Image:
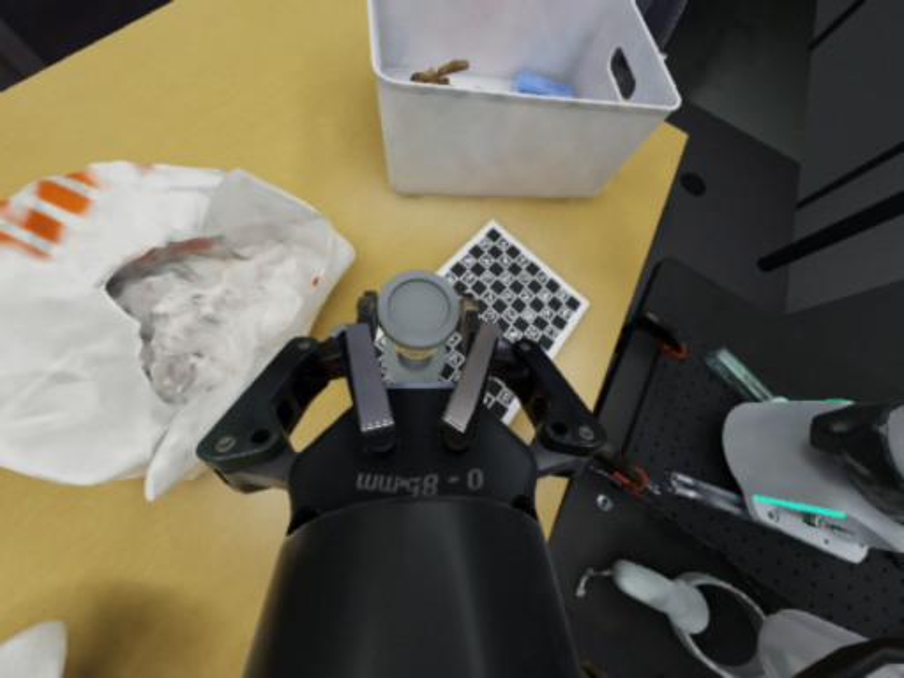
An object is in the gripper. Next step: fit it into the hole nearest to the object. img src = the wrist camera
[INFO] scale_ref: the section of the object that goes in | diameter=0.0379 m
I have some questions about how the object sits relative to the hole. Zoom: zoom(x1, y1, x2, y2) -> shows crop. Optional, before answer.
zoom(300, 280, 480, 460)
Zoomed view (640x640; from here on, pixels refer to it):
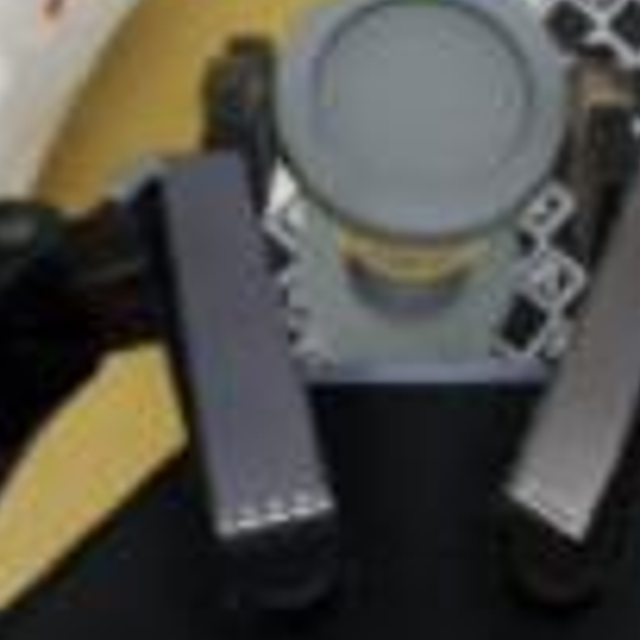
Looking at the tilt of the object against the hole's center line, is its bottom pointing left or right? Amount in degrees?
right, 1°
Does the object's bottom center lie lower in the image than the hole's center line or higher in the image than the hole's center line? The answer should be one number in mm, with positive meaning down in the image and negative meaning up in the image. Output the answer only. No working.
13.0
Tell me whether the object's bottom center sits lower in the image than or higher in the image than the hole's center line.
lower
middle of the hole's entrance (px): [408, 259]
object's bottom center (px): [414, 197]
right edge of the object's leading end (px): [497, 201]
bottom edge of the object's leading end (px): [411, 278]
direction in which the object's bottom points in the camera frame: [-0.14, 0.30, 0.94]
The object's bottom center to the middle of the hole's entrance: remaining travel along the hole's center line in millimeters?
Can't tell exactly when looking along the axis: about 97 to 130 mm. A look from the side would help.
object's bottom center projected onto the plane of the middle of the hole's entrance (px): [397, 300]
